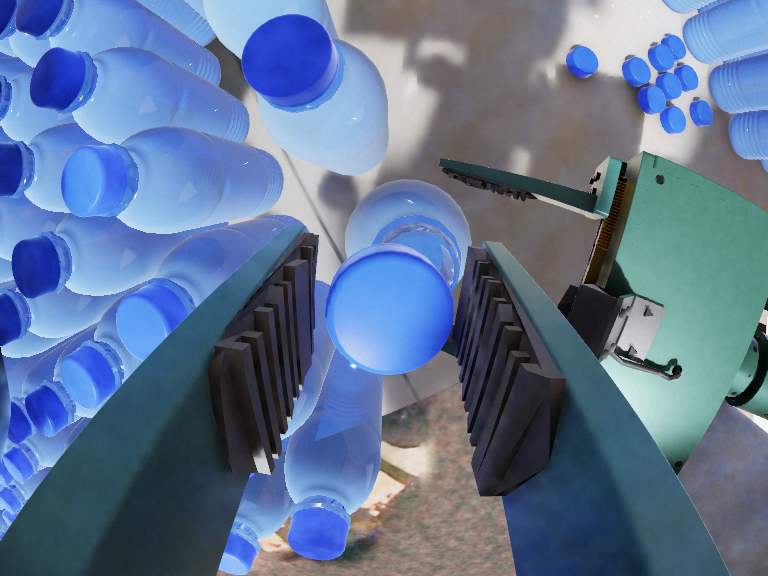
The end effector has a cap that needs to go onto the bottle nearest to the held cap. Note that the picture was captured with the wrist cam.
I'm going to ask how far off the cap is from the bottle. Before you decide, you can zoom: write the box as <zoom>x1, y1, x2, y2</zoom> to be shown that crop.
<zoom>270, 160, 480, 370</zoom>
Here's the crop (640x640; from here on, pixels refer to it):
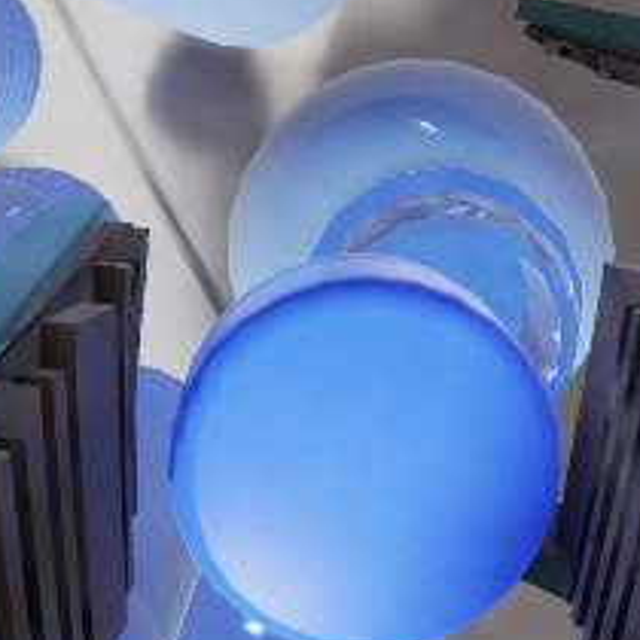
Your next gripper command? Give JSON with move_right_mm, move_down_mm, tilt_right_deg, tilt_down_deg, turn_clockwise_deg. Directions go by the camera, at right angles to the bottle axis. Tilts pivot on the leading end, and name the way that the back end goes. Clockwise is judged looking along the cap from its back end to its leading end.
{"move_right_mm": 9.1, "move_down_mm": -4.0, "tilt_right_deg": -4, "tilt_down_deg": 3, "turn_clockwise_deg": 0}
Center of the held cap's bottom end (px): (357, 432)
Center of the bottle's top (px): (454, 340)
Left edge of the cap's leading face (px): (178, 434)
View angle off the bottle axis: 13 deg
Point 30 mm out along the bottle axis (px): (488, 433)
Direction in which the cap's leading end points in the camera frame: [-0.05, -0.21, 0.98]
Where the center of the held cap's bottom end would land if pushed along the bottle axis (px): (358, 380)
